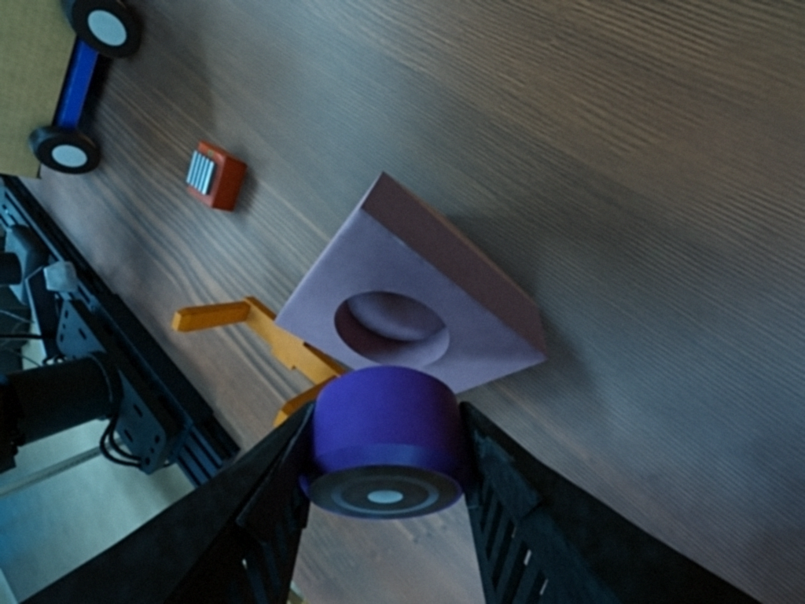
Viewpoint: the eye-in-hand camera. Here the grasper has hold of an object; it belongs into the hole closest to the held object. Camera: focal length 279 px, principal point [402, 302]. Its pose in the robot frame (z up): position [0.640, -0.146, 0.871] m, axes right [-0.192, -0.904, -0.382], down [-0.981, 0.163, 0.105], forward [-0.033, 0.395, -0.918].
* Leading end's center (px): [387, 403]
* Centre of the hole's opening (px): [390, 334]
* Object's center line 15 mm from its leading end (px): [386, 449]
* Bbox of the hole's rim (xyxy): [334, 291, 449, 367]
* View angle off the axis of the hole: 53°
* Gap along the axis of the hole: 29 mm
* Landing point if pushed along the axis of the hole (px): [403, 336]
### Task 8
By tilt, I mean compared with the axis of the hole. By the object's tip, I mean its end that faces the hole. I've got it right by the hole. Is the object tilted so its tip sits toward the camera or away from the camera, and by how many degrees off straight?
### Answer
Tip away from the camera, 8°
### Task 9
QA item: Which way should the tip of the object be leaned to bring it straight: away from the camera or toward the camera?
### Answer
The tip should be leaned 8° toward the camera.
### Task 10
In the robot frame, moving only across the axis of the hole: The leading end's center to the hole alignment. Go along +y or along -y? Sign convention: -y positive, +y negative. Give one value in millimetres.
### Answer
-5
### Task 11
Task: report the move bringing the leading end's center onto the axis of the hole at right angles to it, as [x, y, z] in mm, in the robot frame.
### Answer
[1.8, 4.9, 1.4]
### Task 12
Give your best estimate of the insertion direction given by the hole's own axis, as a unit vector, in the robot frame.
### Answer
[0.62, 0.00, -0.78]
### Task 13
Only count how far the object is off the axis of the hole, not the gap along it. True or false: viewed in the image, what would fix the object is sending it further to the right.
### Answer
False
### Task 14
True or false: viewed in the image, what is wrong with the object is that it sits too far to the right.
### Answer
True
